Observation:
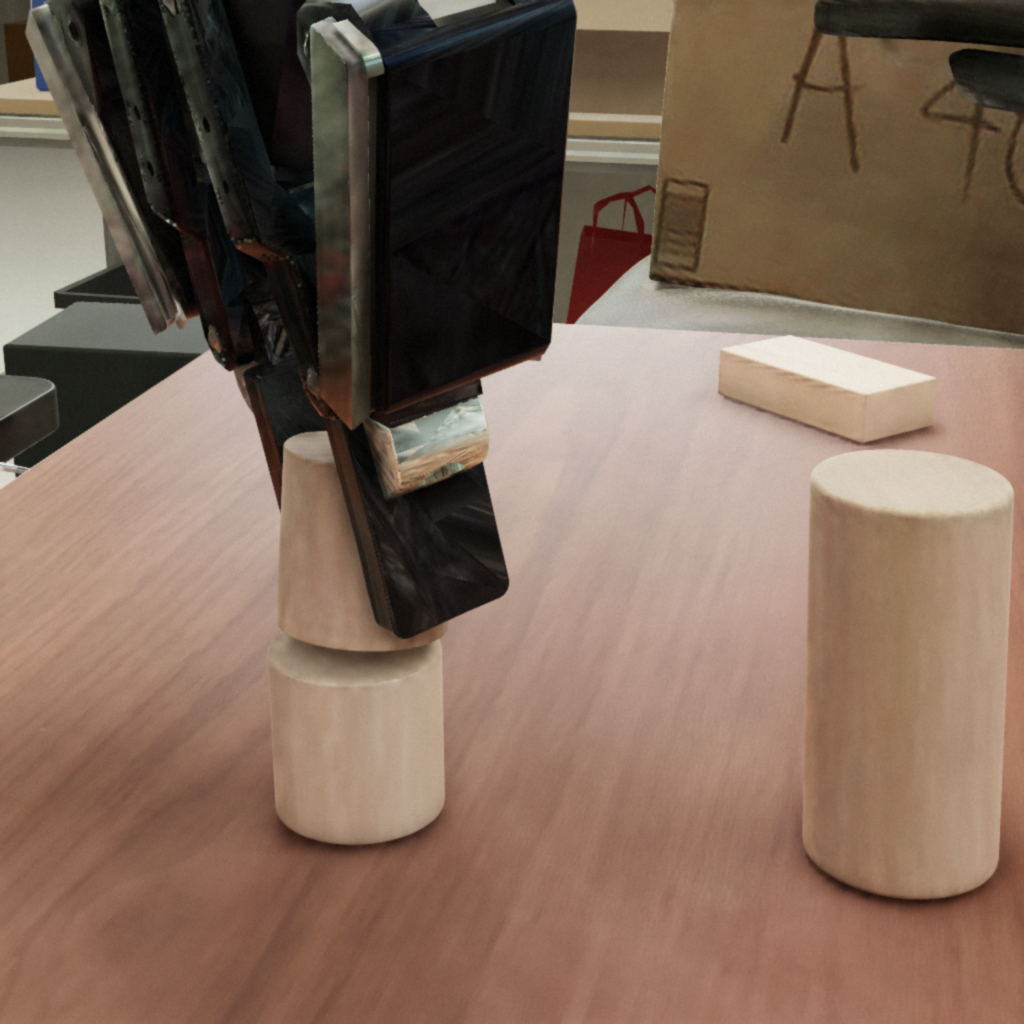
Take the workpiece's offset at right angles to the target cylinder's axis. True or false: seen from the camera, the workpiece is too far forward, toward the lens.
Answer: False
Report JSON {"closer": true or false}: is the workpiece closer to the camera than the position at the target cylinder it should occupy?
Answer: {"closer": false}
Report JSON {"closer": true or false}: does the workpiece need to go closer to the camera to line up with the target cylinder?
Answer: {"closer": true}
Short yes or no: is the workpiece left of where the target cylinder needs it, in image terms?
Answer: No
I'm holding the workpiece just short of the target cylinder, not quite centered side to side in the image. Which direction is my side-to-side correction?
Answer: Leftward.
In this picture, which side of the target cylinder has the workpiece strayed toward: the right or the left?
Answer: It has strayed toward the right.
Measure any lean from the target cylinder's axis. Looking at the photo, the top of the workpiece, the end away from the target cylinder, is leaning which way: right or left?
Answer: right
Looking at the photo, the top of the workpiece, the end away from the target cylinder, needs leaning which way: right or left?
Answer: left
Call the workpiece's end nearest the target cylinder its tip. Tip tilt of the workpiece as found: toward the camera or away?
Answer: As found, the tip is tilted 5° toward the camera.
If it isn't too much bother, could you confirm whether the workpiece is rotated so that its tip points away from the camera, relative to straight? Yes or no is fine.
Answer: No
